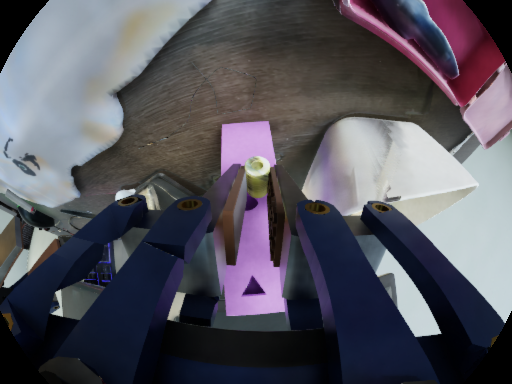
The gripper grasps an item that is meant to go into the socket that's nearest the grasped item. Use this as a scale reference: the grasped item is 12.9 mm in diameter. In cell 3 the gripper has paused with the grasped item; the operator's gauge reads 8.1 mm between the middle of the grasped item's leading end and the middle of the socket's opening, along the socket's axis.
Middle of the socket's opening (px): (246, 198)
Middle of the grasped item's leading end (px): (257, 189)
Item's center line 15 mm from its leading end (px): (257, 174)
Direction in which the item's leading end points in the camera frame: [0.01, 0.51, 0.86]
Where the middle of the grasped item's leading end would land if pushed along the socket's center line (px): (257, 195)
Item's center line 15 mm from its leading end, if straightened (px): (257, 176)

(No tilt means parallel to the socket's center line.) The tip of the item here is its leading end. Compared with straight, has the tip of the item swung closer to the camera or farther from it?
closer

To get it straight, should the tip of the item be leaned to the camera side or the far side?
Lean it 5° to the far side.

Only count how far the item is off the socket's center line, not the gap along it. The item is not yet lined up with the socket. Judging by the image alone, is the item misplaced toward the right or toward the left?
Toward the right

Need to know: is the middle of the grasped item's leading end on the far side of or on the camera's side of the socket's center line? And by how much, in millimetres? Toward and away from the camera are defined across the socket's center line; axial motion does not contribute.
2 mm to the far side

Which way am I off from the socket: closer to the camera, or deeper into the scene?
Deeper into the scene.
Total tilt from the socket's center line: 5°
